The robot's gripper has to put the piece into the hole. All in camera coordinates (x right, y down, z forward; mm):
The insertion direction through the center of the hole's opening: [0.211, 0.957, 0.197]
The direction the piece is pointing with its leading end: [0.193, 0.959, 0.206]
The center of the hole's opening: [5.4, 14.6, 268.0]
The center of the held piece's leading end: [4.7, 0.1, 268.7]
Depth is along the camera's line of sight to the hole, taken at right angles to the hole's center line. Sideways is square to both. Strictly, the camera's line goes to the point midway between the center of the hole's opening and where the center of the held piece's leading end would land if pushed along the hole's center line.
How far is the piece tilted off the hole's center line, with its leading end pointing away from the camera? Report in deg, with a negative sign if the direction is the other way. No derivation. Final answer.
+1

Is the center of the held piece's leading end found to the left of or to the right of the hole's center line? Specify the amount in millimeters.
Right, 2 mm

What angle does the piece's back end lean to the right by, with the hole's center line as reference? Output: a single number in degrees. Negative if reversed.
+1

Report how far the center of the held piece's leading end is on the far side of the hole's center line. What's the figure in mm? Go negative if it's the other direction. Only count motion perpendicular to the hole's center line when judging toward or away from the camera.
+4
